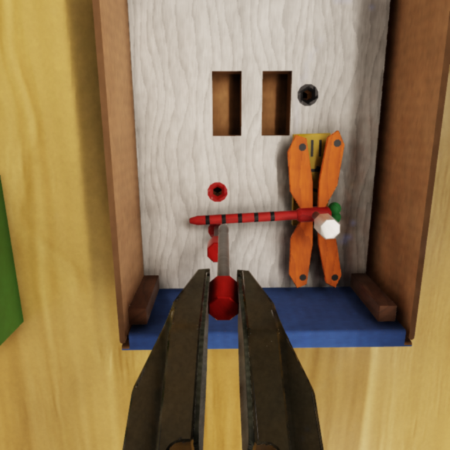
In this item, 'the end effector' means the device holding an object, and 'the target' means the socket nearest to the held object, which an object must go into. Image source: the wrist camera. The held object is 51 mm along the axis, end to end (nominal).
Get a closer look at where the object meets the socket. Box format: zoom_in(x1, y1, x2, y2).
zoom_in(170, 150, 300, 280)
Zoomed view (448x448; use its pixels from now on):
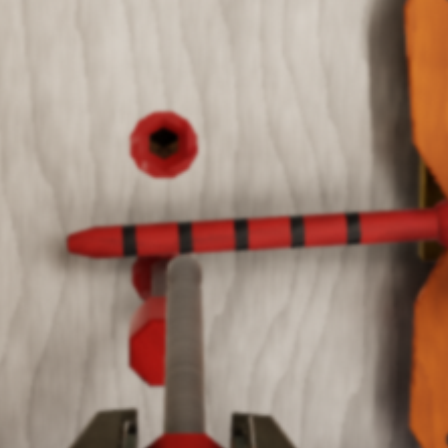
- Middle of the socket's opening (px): (163, 145)
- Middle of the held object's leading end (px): (184, 259)
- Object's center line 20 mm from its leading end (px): (184, 351)
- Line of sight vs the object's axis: 29°
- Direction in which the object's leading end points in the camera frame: [0.00, -0.48, 0.88]
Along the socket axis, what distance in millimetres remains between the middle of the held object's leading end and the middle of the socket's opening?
Unclear from nearly end-on: roughly 32 to 53 mm. A side view would settle it.
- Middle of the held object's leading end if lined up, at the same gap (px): (163, 214)
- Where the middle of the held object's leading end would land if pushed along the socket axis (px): (180, 180)
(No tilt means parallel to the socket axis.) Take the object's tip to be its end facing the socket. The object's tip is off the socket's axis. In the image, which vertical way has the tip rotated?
Up
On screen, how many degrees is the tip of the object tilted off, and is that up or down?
14°, up
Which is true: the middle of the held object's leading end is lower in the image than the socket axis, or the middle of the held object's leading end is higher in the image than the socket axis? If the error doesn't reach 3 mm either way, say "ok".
Lower
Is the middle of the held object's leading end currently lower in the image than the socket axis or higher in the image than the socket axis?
Lower
